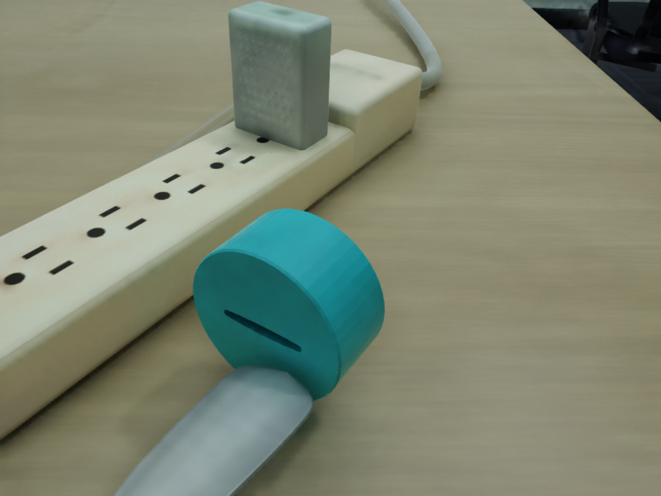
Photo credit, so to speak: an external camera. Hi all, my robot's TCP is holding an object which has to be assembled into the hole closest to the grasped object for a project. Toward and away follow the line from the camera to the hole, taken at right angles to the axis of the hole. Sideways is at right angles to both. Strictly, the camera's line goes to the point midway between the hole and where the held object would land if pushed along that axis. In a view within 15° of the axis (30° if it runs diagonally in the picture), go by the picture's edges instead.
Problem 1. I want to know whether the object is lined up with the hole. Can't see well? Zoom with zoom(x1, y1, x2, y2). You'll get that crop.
zoom(140, 196, 440, 496)
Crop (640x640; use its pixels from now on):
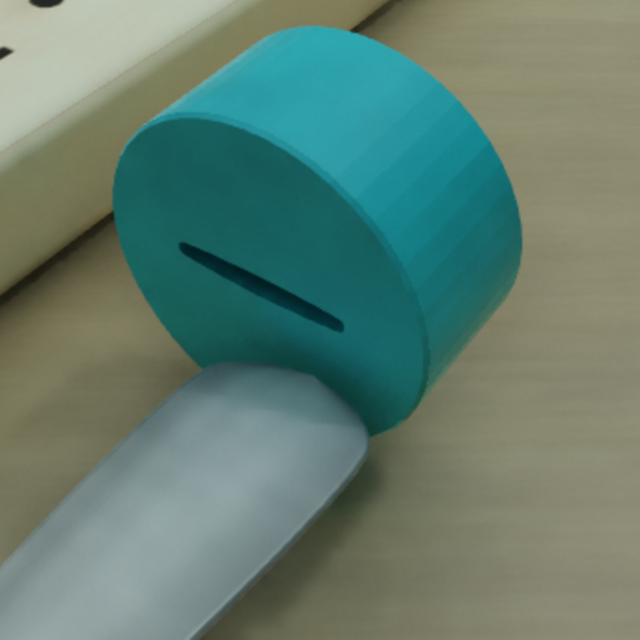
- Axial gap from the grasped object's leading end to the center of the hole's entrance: 2.0 mm
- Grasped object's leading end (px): (314, 381)
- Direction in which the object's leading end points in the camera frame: [0.52, -0.43, 0.74]
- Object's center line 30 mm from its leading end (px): (135, 566)
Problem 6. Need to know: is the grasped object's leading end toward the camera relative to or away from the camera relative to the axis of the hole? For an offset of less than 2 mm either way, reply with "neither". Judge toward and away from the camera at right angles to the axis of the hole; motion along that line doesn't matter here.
Away
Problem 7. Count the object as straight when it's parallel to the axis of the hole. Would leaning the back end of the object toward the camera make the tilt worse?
Yes
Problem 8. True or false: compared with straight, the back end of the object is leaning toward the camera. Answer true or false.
true
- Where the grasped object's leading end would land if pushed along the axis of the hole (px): (324, 370)
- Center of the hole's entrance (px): (258, 286)
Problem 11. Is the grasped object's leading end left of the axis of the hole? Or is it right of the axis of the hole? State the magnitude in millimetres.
Right, 12.0 mm
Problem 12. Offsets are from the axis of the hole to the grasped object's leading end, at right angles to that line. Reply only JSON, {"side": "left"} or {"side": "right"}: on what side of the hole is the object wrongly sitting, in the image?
{"side": "right"}
